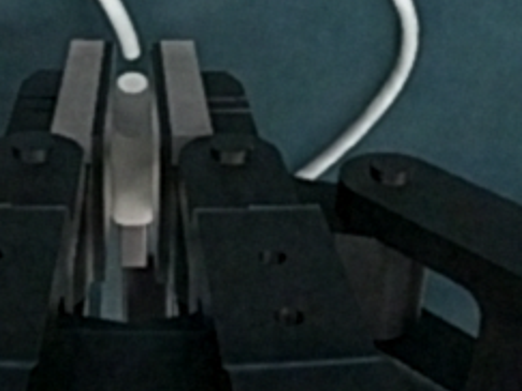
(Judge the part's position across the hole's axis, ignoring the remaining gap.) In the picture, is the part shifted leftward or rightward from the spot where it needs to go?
It's shifted leftward.
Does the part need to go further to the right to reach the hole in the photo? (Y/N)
Y
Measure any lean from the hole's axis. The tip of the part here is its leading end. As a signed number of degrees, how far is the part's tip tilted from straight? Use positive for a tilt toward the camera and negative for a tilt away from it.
-5°
